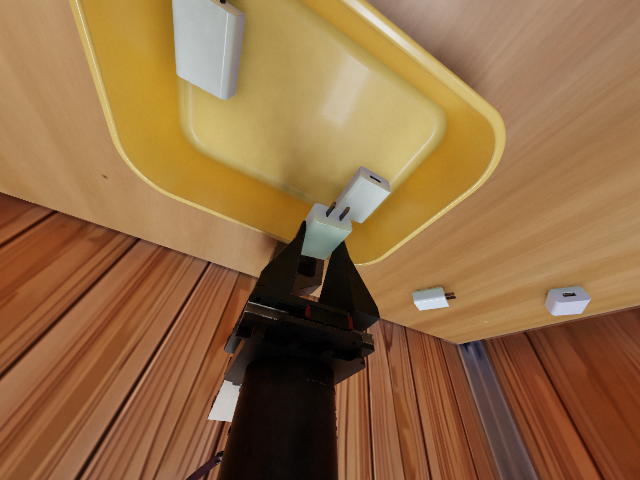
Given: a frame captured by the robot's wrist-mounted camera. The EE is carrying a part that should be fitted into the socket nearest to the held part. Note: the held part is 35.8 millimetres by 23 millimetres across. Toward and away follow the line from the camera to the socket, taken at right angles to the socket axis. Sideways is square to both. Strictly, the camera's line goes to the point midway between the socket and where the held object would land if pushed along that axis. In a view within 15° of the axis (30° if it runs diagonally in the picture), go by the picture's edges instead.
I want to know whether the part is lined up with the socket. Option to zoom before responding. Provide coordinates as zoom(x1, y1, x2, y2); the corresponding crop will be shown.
zoom(240, 170, 380, 310)
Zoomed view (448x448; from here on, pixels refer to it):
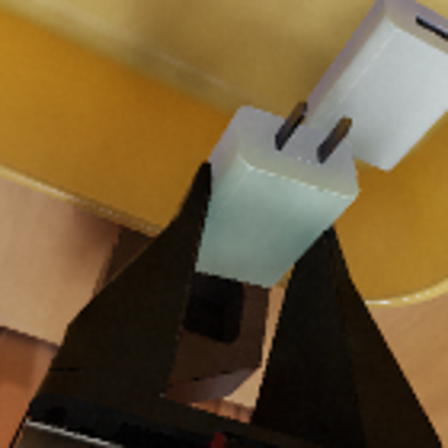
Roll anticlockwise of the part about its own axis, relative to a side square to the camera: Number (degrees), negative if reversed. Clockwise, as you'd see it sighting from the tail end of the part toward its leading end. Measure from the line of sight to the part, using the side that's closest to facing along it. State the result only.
29.7
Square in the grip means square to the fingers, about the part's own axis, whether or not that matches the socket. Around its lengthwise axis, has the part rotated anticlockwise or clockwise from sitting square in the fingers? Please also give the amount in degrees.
Anticlockwise, 8.3 deg
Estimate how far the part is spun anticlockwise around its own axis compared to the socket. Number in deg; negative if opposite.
9.5
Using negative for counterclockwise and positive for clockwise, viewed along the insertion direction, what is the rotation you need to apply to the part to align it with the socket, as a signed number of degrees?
+9.5°
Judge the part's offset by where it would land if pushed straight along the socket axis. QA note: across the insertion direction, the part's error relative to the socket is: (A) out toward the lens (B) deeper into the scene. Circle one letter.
A
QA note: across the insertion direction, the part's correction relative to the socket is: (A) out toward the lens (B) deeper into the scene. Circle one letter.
B
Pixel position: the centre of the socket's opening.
(190, 295)
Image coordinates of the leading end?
(226, 247)
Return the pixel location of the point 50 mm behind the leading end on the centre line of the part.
(303, 145)
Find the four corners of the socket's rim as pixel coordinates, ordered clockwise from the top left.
(146, 244), (247, 283), (237, 348), (126, 308)
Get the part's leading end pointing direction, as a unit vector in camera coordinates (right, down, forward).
[-0.44, 0.56, 0.70]
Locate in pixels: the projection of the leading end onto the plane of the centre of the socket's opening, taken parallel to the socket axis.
(183, 303)
